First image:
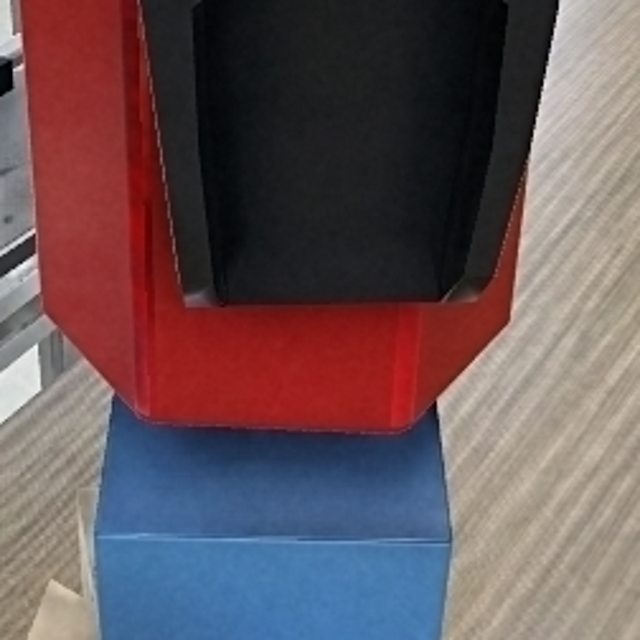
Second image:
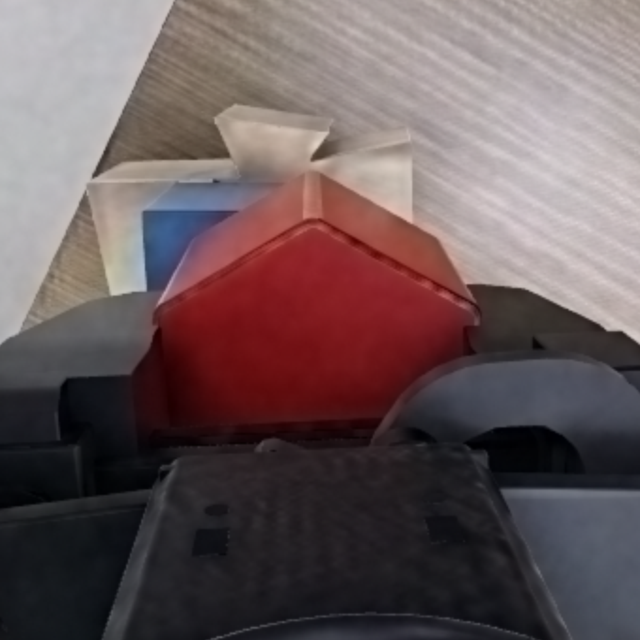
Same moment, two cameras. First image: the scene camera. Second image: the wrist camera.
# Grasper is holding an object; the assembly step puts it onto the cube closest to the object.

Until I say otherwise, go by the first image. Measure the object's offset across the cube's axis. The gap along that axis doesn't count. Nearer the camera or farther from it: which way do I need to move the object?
Nearer the camera.
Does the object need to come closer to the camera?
Yes.
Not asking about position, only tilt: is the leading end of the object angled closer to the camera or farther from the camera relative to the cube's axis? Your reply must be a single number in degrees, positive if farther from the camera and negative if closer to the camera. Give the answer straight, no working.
-3
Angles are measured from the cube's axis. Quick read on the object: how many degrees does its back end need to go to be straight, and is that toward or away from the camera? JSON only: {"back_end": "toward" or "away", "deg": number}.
{"back_end": "toward", "deg": 3}
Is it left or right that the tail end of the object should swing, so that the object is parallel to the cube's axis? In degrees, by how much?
0°
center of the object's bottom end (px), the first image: (277, 318)
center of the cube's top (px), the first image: (275, 432)
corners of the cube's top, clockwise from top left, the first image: (118, 334), (433, 344), (457, 544), (89, 536)
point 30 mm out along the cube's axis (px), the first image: (285, 131)
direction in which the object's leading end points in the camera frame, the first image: [-0.05, 0.80, 0.59]
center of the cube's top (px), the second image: (237, 302)
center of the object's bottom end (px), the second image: (315, 309)
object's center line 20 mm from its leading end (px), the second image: (315, 347)
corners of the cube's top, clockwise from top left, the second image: (139, 208), (328, 209), (331, 391), (151, 390)
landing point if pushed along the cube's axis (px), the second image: (316, 302)
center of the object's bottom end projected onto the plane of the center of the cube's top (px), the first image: (276, 352)
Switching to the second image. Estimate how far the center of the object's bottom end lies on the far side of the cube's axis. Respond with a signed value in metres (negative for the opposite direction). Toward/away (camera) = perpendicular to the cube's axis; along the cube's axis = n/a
-0.004
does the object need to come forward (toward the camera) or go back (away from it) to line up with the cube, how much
back, 4 mm
